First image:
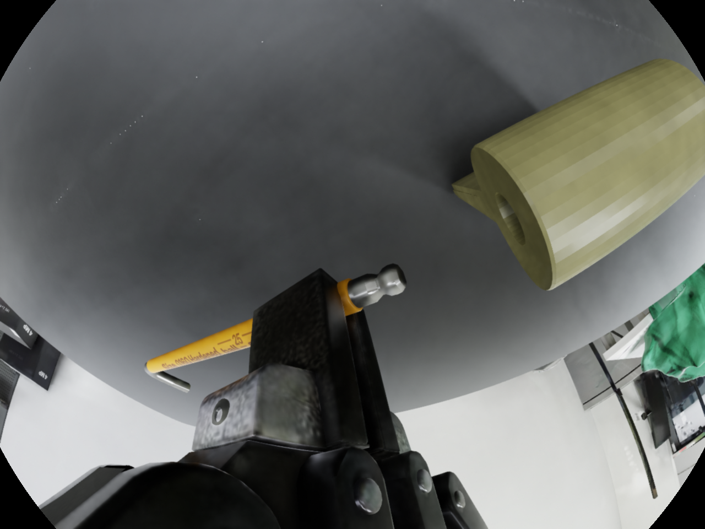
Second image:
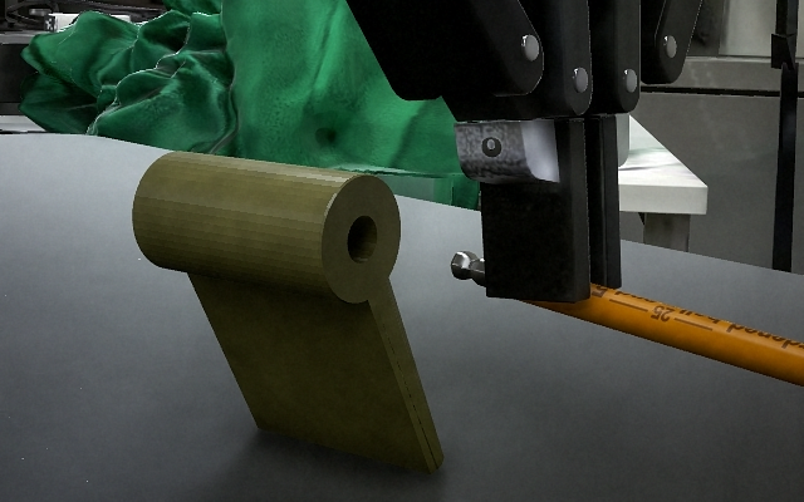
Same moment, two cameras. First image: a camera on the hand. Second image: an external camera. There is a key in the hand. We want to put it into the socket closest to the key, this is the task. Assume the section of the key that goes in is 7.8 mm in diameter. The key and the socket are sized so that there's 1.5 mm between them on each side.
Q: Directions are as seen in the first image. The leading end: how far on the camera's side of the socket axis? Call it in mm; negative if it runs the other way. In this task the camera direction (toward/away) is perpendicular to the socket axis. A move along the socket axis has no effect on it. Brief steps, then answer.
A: The first image: leading end at (402, 275), socket at (510, 219)
The second image: leading end at (456, 263), socket at (362, 239)
Let g be the gap along the axis, d the offset away from the first image's camera, and s the offset downward in the first image
s ≈ -0.2 mm
In the first image it looks 24.0 mm out along the axis: 0.97 g + 0.23 d = 24.0
In the second image it looks 1.9 mm across the axis (down is positive): 0.52 d - 0.86 s = 1.9
Solving: g = 24.0 mm, d = 3.3 mm
Answer: -3.3
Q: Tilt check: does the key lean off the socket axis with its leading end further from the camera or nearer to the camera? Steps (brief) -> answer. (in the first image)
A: If it were straight, the key would be seen about 102° from end-on
It's seen about 106° from end-on
Its back end leans 106 - 102 = 4° further from the camera, so its leading end points nearer to the camera
Answer: Nearer
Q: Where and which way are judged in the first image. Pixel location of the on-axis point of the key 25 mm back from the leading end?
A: (308, 312)
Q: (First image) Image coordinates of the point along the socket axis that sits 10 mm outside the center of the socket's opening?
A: (464, 244)
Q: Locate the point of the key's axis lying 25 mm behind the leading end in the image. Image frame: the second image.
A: (555, 292)
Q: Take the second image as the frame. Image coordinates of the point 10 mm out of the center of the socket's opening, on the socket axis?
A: (398, 245)
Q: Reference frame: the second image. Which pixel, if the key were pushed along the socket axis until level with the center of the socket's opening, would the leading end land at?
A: (368, 248)
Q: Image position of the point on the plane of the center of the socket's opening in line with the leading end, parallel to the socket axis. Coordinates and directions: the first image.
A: (506, 220)
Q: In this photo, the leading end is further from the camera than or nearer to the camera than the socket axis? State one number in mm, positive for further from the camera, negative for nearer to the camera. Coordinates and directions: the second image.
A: 2.8
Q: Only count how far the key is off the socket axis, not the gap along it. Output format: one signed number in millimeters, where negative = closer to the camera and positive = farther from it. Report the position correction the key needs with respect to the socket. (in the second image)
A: -2.8
